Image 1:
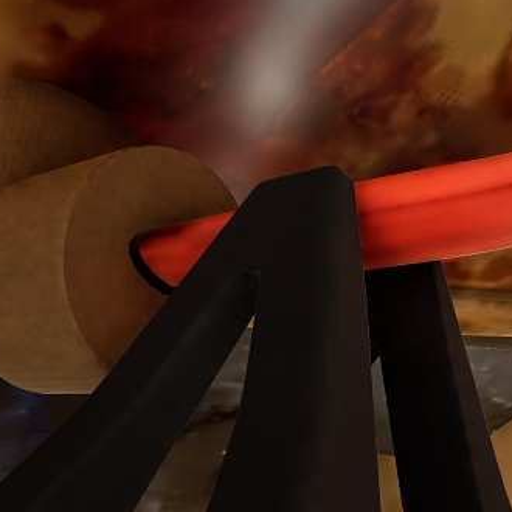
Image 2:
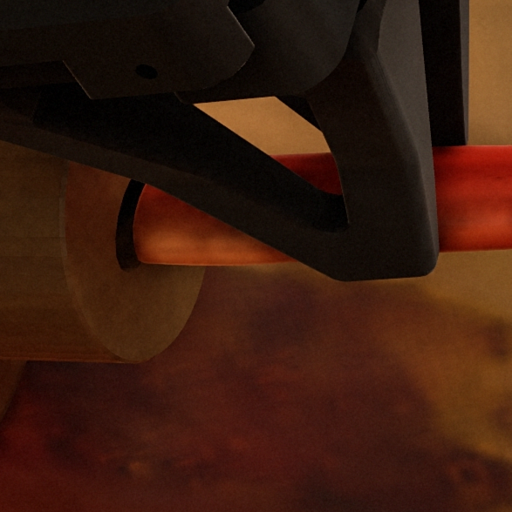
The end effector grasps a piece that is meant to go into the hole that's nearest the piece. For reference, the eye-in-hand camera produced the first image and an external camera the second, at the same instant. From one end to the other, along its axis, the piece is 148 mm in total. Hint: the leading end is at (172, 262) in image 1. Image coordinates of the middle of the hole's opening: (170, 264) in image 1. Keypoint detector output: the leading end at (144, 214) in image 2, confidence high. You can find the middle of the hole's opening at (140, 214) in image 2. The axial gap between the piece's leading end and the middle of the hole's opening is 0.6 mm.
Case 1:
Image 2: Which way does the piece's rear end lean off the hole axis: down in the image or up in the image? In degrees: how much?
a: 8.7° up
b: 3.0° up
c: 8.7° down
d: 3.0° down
b

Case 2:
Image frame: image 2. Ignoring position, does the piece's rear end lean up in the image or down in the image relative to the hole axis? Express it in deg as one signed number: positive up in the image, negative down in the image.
3.0

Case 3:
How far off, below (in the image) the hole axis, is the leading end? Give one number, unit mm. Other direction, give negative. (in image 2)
0

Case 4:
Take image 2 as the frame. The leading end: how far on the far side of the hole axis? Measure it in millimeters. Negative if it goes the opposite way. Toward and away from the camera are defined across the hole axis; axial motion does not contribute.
0
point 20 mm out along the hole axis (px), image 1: (262, 250)
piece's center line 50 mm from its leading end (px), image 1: (433, 215)
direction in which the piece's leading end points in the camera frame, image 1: [-0.77, 0.18, 0.61]
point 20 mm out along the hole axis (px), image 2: (273, 215)
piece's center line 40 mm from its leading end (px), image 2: (418, 201)
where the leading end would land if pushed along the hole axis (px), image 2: (140, 213)
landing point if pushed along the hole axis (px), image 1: (170, 263)

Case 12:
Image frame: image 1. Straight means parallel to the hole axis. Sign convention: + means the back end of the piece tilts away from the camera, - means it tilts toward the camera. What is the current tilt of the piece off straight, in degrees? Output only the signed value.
-3.0

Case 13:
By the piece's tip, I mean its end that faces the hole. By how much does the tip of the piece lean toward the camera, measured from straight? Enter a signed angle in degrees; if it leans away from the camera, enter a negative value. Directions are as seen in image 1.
-3.0°
